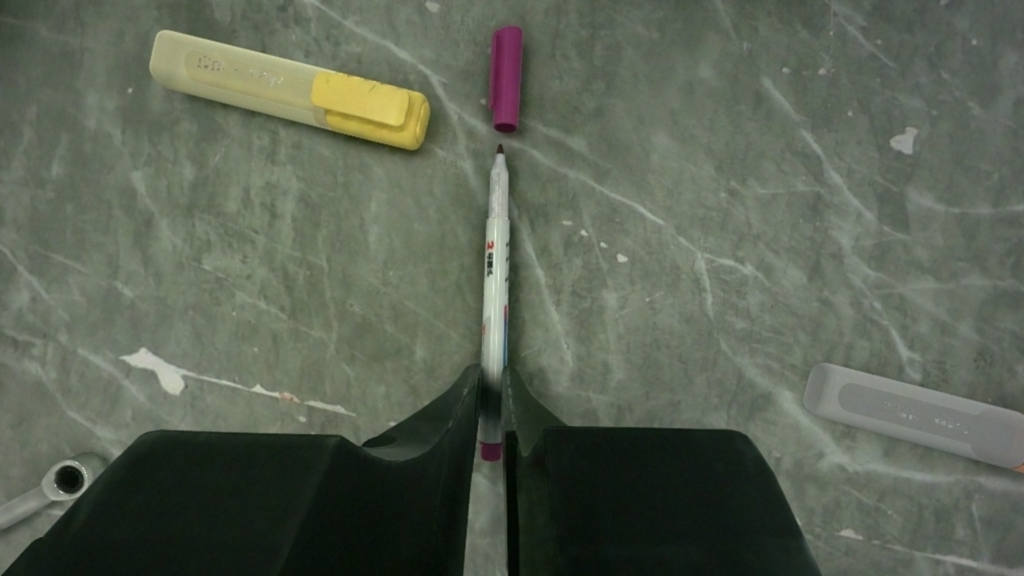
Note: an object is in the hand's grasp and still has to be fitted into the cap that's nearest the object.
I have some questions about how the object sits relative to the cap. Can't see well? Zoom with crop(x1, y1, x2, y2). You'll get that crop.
crop(440, 100, 570, 230)
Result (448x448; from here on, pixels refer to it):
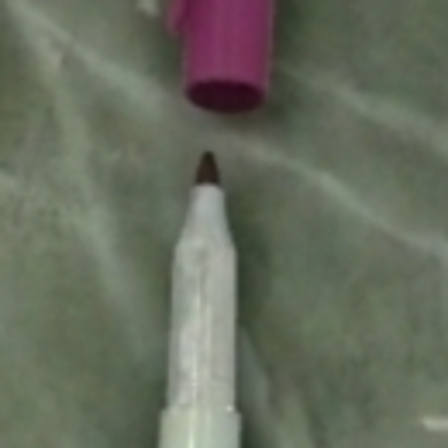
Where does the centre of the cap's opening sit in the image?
(225, 96)
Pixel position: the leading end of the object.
(208, 151)
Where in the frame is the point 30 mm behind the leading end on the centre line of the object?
(201, 375)
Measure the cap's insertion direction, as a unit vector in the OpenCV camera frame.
[0.04, -1.00, -0.03]
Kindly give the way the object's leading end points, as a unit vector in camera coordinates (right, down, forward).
[0.02, -1.00, 0.09]
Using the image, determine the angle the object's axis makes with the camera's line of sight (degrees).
62°
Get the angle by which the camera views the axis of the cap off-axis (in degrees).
67°
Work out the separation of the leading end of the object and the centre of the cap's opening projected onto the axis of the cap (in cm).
0.6 cm
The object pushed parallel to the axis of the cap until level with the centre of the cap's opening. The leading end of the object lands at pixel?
(210, 102)
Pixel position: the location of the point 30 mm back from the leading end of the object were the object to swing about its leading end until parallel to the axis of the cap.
(198, 383)
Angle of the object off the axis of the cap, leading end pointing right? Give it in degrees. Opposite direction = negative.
-1
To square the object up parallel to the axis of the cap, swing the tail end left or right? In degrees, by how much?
left, 1°
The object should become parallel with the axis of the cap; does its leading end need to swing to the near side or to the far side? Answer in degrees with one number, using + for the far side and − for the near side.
-7
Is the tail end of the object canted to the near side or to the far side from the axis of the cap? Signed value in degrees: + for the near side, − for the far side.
7
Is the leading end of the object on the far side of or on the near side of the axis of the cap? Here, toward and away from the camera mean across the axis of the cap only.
far side
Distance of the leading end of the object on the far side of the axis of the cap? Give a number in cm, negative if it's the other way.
0.2
